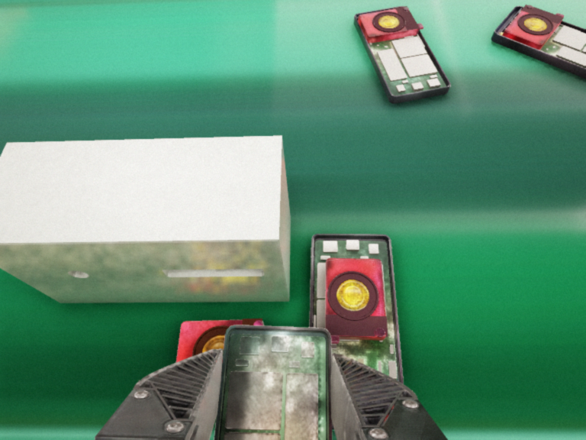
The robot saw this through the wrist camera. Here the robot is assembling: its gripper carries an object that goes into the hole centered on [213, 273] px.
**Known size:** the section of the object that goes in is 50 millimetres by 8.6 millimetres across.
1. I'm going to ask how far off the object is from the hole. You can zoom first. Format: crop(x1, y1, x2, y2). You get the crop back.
crop(130, 90, 480, 440)
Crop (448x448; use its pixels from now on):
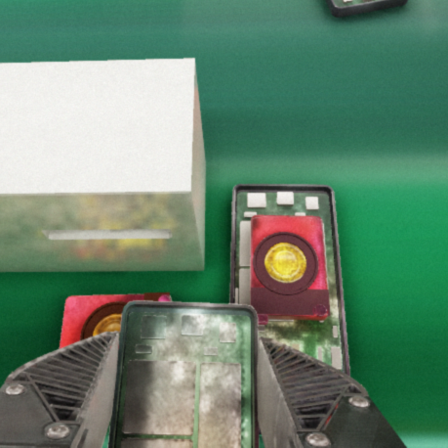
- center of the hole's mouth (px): (107, 234)
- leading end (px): (190, 304)
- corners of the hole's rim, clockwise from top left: (40, 230), (170, 228), (173, 238), (48, 239)
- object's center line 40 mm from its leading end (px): (186, 423)
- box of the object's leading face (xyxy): [127, 299, 252, 308]
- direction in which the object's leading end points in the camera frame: [0.02, -0.89, 0.45]
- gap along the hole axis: 27 mm
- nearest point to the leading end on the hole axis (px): (99, 302)
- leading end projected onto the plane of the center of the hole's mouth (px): (192, 236)
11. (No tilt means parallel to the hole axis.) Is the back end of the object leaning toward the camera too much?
No
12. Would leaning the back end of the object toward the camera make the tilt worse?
No
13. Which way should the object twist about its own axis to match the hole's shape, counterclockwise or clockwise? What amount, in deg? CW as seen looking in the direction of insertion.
counterclockwise, 6°
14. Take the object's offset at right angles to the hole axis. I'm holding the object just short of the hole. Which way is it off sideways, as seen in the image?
Right.
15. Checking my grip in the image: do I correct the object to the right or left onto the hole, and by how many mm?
Left, 34 mm
